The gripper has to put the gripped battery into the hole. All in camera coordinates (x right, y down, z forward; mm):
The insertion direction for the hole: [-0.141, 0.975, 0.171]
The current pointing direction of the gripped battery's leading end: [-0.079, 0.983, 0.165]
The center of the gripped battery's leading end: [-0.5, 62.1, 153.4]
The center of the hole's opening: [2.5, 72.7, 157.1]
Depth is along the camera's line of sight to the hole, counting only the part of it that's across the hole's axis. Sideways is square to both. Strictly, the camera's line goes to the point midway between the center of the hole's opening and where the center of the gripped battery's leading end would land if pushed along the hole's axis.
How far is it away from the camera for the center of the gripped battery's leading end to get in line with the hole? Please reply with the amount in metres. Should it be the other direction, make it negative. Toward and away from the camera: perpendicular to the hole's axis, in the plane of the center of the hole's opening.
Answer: 0.0023
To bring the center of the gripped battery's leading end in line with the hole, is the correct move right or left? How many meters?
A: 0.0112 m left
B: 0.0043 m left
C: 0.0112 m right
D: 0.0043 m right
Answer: D
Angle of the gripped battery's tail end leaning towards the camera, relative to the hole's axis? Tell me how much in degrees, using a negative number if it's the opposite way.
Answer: 0
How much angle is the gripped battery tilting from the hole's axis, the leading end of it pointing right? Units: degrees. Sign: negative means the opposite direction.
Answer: 4
